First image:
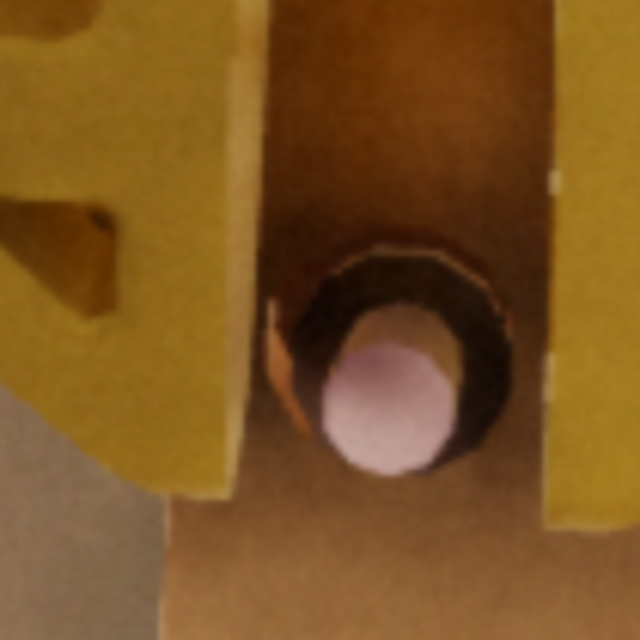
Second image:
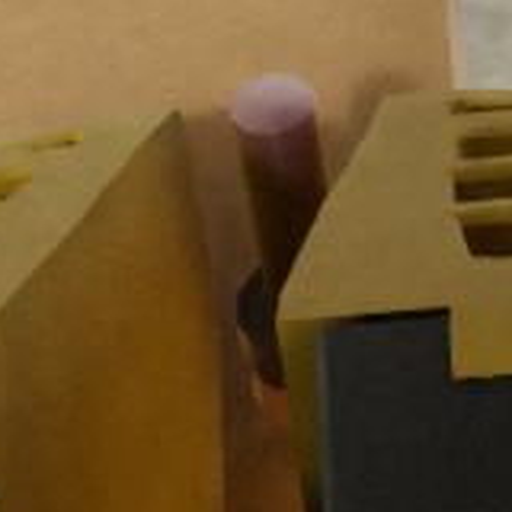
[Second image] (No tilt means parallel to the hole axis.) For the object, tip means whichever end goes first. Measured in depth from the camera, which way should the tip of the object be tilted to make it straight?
Toward the camera
